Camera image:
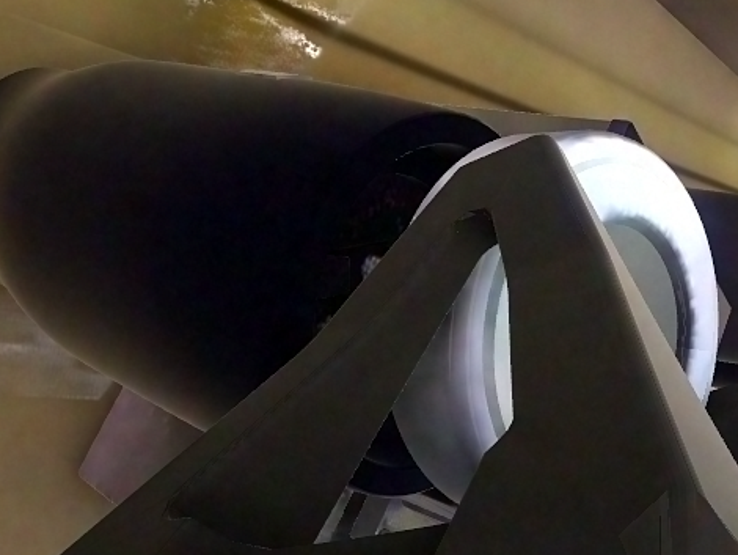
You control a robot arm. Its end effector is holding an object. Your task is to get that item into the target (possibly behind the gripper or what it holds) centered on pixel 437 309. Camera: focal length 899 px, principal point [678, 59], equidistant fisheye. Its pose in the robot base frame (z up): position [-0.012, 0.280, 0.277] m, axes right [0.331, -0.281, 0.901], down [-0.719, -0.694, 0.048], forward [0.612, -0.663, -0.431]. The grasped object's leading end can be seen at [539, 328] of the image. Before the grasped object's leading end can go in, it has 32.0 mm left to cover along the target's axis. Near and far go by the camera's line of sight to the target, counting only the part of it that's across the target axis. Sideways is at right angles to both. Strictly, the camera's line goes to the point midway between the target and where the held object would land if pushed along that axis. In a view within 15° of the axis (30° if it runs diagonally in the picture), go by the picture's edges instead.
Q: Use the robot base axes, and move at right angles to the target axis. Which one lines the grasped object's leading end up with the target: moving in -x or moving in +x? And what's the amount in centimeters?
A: 0.4 cm +x
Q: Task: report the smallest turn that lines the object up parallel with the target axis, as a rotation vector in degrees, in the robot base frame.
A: [12, 0, 0]
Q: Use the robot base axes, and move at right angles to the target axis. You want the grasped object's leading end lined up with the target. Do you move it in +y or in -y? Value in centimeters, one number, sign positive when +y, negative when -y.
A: -1.4
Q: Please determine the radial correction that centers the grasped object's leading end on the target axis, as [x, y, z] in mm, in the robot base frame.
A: [4.4, -14.3, 0.0]
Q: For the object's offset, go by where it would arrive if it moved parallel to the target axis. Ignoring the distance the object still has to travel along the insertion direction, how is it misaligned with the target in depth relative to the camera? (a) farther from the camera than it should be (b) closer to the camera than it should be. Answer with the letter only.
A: b
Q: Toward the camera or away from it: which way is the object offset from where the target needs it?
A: Toward
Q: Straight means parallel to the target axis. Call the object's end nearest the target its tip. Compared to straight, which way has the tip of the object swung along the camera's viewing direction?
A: Away from the camera
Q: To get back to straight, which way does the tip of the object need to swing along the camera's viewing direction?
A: Toward the camera
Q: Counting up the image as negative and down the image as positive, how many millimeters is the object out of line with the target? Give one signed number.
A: -1 mm
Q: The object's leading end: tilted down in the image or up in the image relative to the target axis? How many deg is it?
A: 5° down
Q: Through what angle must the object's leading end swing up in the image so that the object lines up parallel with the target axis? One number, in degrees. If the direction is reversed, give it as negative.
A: 5
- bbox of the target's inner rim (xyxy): [314, 144, 531, 466]
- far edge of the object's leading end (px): [651, 352]
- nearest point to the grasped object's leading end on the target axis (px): [583, 346]
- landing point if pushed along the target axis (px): [387, 289]
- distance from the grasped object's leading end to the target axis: 1.5 cm
